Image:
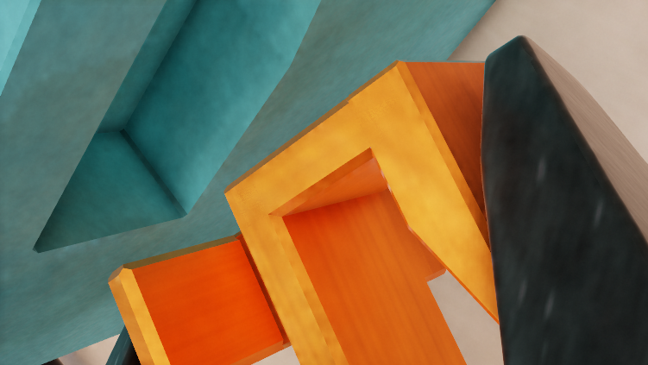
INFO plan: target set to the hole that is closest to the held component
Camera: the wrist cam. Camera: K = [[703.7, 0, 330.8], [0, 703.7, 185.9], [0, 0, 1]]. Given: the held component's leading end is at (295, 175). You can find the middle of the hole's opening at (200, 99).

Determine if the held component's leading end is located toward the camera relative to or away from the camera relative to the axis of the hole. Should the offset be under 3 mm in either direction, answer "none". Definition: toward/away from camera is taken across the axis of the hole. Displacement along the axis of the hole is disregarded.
none
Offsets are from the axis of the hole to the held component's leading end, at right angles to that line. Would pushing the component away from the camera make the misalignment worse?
No
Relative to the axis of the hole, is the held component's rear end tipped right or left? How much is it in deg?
14.0° left
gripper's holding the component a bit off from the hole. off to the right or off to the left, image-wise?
to the right
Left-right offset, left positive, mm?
-3.2 mm
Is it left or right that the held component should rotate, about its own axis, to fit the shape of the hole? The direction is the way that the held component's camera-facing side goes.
Right
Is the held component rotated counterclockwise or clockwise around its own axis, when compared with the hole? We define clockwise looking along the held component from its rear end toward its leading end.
Counterclockwise
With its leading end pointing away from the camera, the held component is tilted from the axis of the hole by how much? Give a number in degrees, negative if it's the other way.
-7.8
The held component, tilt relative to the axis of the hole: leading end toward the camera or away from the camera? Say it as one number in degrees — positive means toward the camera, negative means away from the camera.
7.8
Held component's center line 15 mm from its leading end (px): (348, 290)
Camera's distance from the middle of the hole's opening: 9.3 cm
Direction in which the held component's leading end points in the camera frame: [-0.42, -0.89, 0.17]
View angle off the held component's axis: 78.0°
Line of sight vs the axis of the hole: 60.7°
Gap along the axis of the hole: 16.9 mm
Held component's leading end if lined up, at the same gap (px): (277, 196)
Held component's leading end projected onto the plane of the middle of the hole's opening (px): (215, 78)
